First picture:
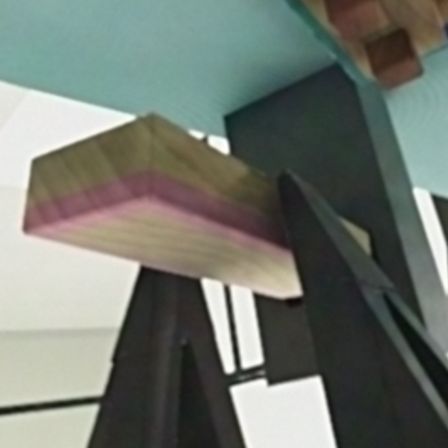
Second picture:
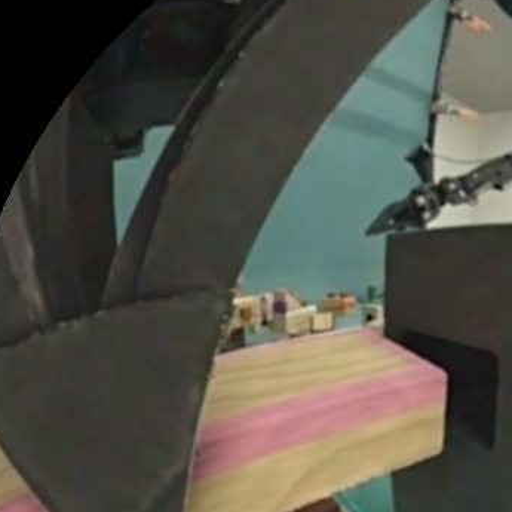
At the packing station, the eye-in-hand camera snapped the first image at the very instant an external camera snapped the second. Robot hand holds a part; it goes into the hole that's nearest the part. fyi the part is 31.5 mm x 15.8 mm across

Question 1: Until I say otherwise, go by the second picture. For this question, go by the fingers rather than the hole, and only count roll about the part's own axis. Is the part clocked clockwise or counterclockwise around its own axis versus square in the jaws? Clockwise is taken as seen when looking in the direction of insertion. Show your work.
Across its leading end, its midline runs from [399, 418] to [400, 343]
Square in the fingers, that would run from [401, 420] to [397, 342]
So it's rolled about 7° clockwise
Answer: clockwise

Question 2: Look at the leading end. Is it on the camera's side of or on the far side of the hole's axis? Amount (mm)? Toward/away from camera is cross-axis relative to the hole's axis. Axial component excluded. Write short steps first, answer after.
The second picture: leading end at [399, 382], hole at [439, 382]
The first picture: leading end at [323, 265], hole at [327, 267]
Let g be the gap along the axis, d the offset away from the second picture's camera, and s the offset downward in the second picture
s ≈ -1.6 mm
In the second picture it looks 7.8 mm out along the axis: 0.83 g + 0.56 d + 0.01 s = 7.8
In the first picture it looks 1.5 mm out along the axis: 0.42 g - 0.56 d + 0.71 s = 1.5
Solving: g = 8.4 mm, d = 1.6 mm
Answer: far side, 1.6 mm

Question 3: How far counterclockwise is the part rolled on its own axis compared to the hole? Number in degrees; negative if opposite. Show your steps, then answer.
Across its leading end, its midline runs from [399, 418] to [400, 343]
Matched to the hole, that would run from [401, 420] to [398, 342]
So it's rolled about 7° clockwise
Answer: -7

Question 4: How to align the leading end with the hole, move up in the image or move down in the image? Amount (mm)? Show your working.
Leading end at [399, 382], hole at [439, 382]
Gap along the axis ≈ 8.3 mm
Pushed straight in, it lands at [434, 375]
Its miss has a component of 7.6 px up in the image
Scale that way ≈ 4.86 px/mm
Offset = 7.6 / 4.86 = 1.6 mm
Answer: down, 1.6 mm

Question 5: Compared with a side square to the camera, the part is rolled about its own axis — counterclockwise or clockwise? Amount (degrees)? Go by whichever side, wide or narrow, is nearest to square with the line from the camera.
clockwise, 27°

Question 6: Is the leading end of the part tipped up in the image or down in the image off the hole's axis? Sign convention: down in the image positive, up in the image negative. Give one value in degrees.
-2

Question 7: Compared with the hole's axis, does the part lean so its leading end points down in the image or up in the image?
up
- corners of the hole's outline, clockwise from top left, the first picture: [277, 255], [369, 225], [385, 282], [287, 309]
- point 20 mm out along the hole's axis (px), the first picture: [299, 258]
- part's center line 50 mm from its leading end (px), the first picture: [231, 231]
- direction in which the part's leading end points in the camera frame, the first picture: [0.53, 0.31, 0.79]
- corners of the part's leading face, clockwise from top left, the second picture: [364, 324], [450, 371], [445, 454], [365, 390]
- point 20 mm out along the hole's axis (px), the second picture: [349, 402]
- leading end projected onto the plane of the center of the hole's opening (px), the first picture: [334, 269]

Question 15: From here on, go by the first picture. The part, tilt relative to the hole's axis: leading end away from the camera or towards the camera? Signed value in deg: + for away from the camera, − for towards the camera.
-1
